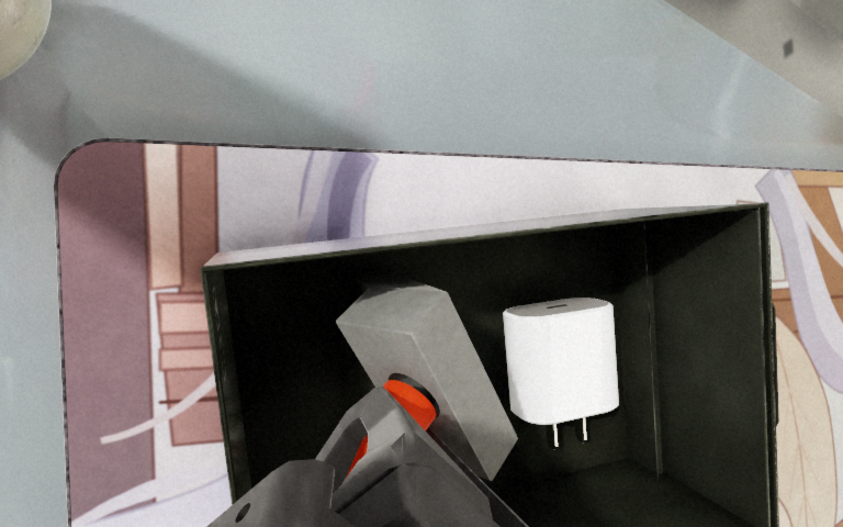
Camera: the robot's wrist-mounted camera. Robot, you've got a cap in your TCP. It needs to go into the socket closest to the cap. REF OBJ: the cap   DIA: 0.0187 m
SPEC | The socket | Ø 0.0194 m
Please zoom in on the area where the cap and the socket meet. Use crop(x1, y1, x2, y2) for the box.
crop(360, 340, 470, 450)
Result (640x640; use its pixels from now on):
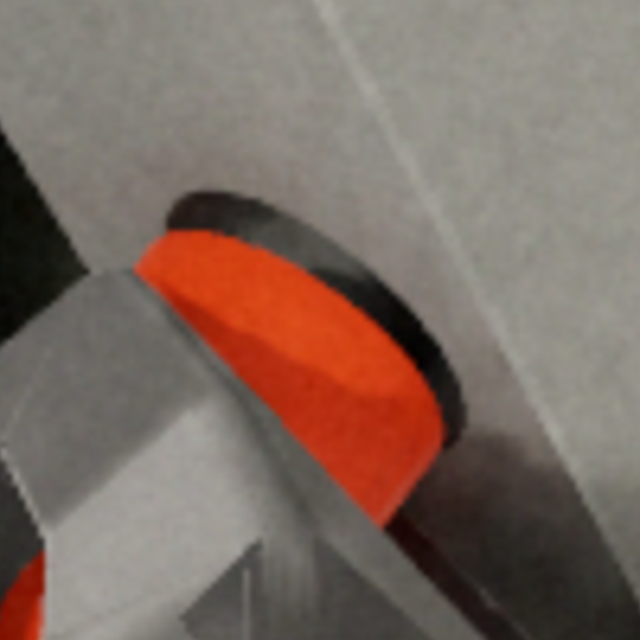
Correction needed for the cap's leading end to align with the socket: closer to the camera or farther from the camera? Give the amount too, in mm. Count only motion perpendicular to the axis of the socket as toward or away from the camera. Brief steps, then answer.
Leading end at [291, 350], socket at [311, 324]
Gap along the axis ≈ 0.7 mm
Pushed straight in, it lands at [299, 341]
Its miss has a component of 21.1 px farther from the camera
Scale that way ≈ 7.82 px/mm
Offset = 21.1 / 7.82 = 2.7 mm
Answer: 2.7 mm closer
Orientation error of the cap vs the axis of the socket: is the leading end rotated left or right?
left
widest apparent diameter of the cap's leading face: 353 px
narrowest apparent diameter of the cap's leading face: 140 px
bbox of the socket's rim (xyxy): [164, 190, 466, 455]
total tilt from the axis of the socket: 4 deg
